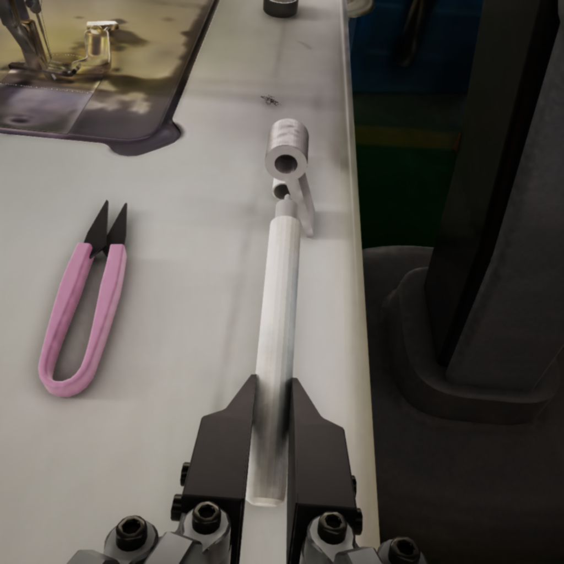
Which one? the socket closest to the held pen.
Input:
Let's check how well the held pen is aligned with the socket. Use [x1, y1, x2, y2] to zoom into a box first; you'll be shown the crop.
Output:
[180, 110, 340, 270]
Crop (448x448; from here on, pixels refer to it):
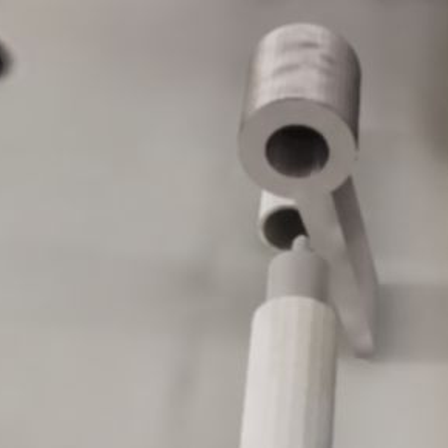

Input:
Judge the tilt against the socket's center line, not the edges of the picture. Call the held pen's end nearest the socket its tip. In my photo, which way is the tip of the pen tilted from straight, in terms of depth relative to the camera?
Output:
Toward the camera

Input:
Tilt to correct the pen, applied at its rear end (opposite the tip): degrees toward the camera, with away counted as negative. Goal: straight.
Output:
8.6°

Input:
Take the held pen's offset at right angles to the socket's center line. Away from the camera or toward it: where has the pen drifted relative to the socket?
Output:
Toward it
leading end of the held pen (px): (302, 237)
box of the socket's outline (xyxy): [265, 124, 328, 178]
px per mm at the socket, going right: 6.3
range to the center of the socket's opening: 21.9 cm
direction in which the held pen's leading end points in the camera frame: [0.06, -0.85, 0.52]
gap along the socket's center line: 23.6 mm
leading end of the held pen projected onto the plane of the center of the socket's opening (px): (310, 141)
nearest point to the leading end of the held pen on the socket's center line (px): (288, 247)
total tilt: 8.7 deg
